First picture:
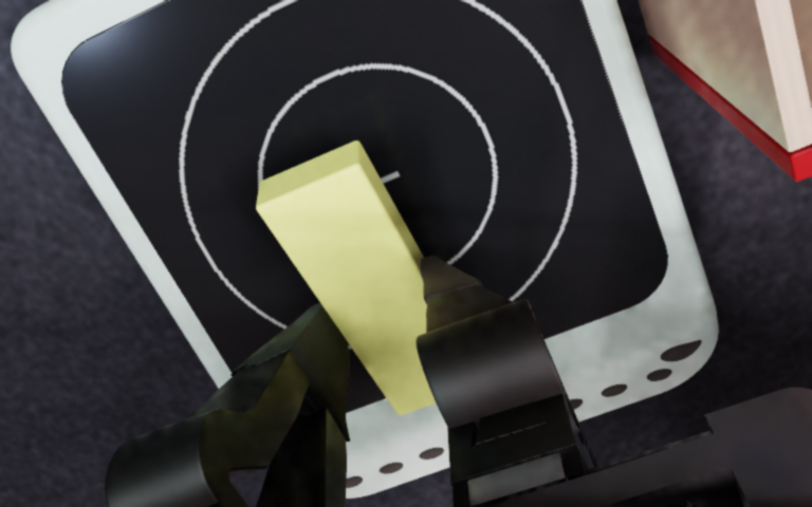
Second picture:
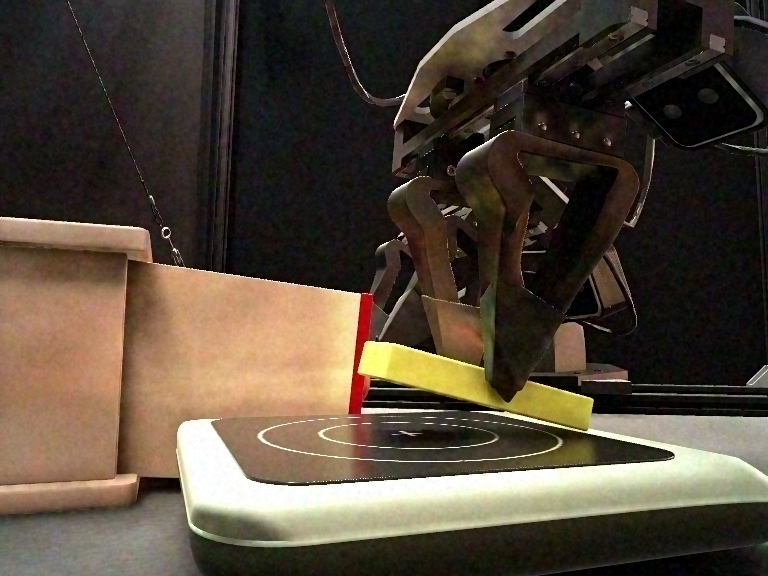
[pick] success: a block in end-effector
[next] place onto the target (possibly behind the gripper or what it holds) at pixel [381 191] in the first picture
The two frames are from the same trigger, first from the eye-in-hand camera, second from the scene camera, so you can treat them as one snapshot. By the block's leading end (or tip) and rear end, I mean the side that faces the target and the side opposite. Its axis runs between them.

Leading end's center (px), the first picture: (379, 277)
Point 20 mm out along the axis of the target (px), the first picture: (378, 219)
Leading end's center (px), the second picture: (472, 403)
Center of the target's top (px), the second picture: (415, 433)
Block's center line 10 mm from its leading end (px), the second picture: (479, 374)
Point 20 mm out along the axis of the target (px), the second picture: (415, 374)
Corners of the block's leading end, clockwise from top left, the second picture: (356, 373), (383, 379), (588, 432), (543, 421)
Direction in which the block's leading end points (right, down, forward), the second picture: [-0.24, 0.96, -0.15]
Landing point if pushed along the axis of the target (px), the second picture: (473, 434)
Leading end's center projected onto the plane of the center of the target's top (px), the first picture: (381, 260)
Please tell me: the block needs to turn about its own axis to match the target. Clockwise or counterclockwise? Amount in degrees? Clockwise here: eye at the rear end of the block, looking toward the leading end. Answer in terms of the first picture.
0°
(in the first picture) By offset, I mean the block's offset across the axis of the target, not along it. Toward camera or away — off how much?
20 mm away from the camera.
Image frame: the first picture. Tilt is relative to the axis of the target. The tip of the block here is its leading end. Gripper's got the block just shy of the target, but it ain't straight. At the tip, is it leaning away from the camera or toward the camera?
Toward
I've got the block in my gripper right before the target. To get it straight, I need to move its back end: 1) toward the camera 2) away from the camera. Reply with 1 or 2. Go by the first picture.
1
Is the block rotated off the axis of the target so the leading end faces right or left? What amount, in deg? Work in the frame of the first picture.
Left, 5°
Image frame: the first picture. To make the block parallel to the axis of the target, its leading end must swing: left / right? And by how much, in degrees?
Right, 5°
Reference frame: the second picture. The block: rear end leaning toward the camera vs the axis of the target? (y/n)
No
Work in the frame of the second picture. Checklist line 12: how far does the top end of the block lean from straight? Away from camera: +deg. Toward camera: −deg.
5°
